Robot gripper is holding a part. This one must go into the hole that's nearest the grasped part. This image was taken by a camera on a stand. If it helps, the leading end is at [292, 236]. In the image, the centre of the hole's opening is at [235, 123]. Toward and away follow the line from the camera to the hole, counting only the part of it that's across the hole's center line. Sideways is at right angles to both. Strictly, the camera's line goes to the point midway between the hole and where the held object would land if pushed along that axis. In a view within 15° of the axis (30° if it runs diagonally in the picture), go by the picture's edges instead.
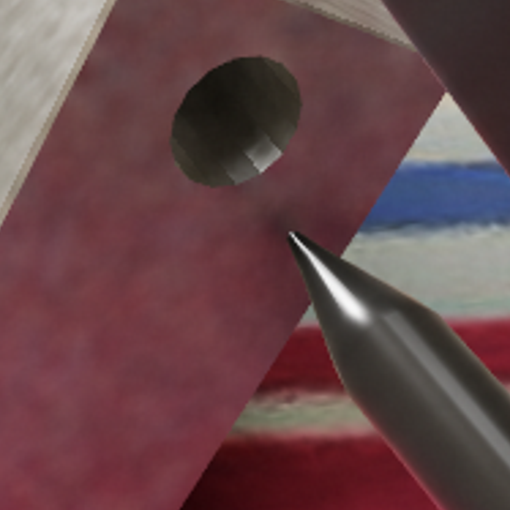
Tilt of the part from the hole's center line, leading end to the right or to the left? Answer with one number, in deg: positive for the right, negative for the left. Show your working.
Leading end at [292, 236]
20 mm back along its center line: [426, 393]
If it were straight, that would be at [420, 398]
The difference has a component of 7.4 px to the right
At about 17.0 px/mm, that's 7.4 / 17.0 = 0.4 mm
Its back end leans asin(0.4 / 20) = 1° that way, so its leading end points to the left
=> -1
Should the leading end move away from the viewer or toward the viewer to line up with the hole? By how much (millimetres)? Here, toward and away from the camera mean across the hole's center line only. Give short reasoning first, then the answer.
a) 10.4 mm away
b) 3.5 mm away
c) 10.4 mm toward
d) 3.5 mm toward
Leading end at [292, 236], hole at [235, 123]
Gap along the axis ≈ 0.3 mm
Pushed straight in, it lands at [290, 233]
Its miss has a component of 119.6 px away from the viewer
Scale that way ≈ 11.53 px/mm
Offset = 119.6 / 11.53 = 10.4 mm
=> c
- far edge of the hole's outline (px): [269, 166]
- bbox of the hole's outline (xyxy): [169, 56, 302, 186]
